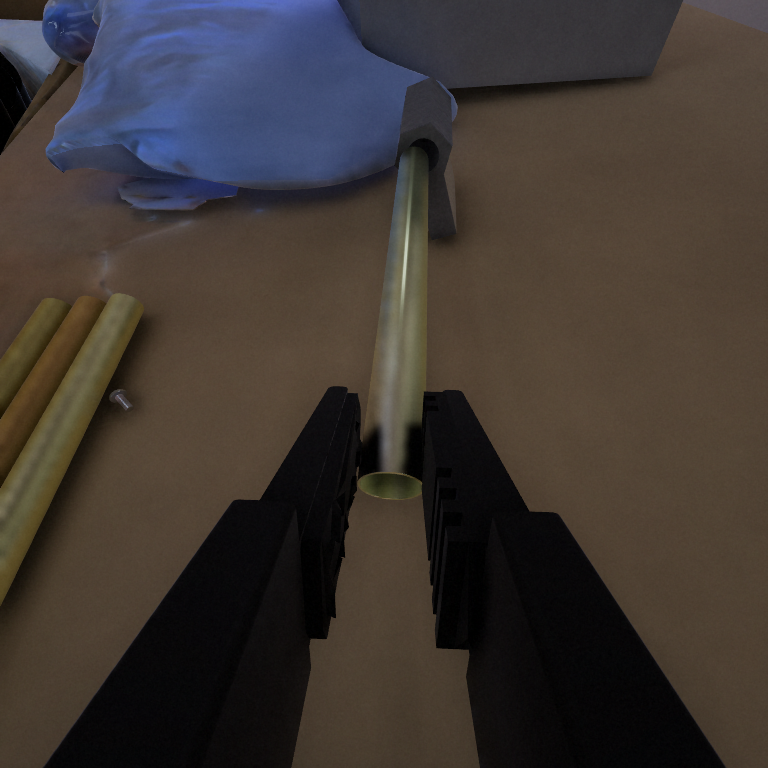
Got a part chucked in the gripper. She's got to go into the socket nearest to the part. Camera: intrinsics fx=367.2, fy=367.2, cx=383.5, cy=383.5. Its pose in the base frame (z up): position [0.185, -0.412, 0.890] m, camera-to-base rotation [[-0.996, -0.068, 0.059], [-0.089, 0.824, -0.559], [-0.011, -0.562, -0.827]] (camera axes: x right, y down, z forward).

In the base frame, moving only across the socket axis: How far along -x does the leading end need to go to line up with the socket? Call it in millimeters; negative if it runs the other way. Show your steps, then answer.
Move right ≈ 3.6 mm, along [-1.00, 0.00, -0.02]
Move farther from the camera ≈ -1.7 mm, along [0.02, 0.00, -1.00]
x: 3.6 × -1.0 + -1.7 × 0.02 = -3.6 mm
Final answer: +3.6
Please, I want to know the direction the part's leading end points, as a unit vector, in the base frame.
[0.01, -1.00, -0.08]
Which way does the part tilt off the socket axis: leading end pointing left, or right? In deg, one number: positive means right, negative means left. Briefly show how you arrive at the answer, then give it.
Leading end at [414, 162]
50 mm back along its center line: [409, 219]
If it were straight, that would be at [408, 229]
The difference has a component of 1.2 px right
At about 2.77 px/mm, that's 1.2 / 2.77 = 0.4 mm
Its back end leans asin(0.4 / 50) = 0° that way
Final answer: 0
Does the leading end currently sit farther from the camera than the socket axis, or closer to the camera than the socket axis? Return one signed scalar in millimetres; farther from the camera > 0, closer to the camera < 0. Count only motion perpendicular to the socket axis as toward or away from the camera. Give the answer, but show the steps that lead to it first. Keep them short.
Leading end at [414, 162], socket at [422, 156]
Gap along the axis ≈ 2.3 mm
Pushed straight in, it lands at [414, 160]
Its miss has a component of 4.2 px farther from the camera
Scale that way ≈ 2.42 px/mm
Offset = 4.2 / 2.42 = 1.7 mm
Final answer: +1.7
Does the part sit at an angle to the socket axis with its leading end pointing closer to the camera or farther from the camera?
Farther
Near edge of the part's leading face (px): [415, 146]
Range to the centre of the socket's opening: 19.1 cm
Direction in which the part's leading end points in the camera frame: [0.08, -0.78, 0.62]
